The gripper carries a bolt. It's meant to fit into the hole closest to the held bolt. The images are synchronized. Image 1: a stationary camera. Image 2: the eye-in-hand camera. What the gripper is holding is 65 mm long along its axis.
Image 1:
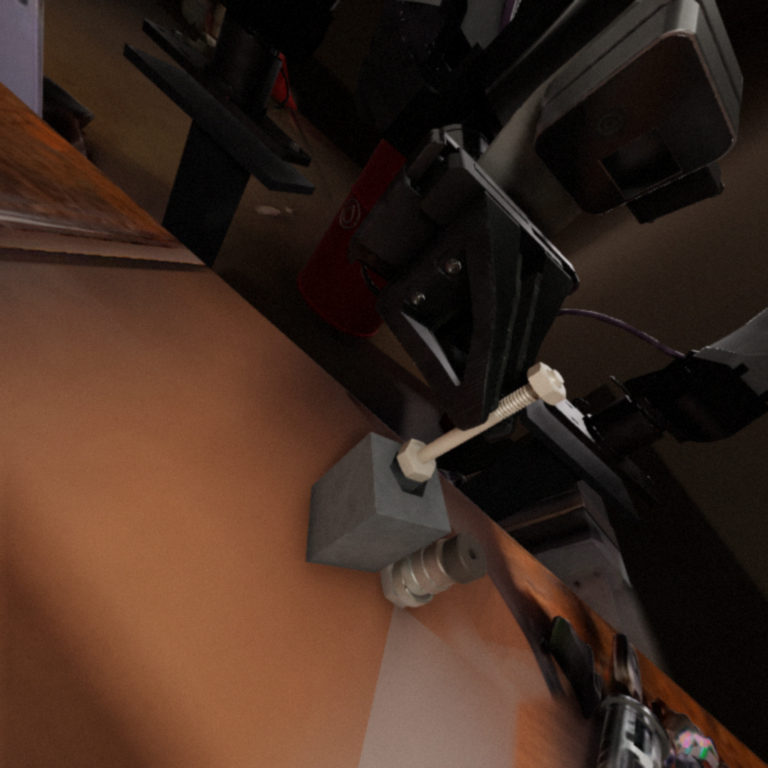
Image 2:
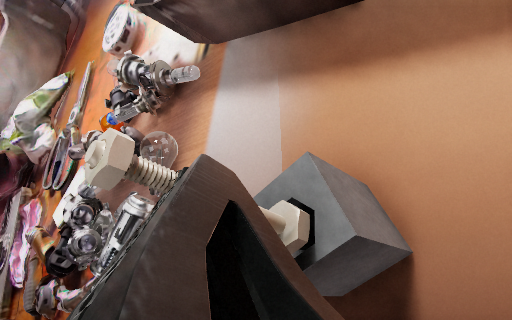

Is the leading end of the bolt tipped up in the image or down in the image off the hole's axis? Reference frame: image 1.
up
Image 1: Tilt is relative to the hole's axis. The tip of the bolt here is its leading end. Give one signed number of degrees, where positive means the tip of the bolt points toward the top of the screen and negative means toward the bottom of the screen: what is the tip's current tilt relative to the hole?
4.7
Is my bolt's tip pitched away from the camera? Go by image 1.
Yes.
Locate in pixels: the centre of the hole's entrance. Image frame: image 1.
(409, 473)
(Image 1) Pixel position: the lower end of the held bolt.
(411, 463)
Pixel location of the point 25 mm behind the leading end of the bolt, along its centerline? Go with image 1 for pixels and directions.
(456, 436)
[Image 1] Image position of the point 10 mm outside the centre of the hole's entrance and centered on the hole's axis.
(425, 461)
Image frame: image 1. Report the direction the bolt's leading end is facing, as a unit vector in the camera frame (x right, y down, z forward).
[-0.60, 0.53, 0.59]
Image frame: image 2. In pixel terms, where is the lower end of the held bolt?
(291, 230)
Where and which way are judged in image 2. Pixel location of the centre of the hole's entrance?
(291, 227)
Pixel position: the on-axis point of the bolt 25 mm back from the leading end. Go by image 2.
(235, 208)
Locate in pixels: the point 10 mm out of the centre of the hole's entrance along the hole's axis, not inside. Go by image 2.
(273, 223)
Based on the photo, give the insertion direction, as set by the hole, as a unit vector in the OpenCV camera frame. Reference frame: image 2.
[0.65, 0.29, 0.70]
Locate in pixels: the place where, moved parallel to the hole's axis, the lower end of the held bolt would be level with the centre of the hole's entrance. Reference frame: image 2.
(297, 231)
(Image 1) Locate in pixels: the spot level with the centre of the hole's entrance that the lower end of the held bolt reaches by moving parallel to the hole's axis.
(405, 467)
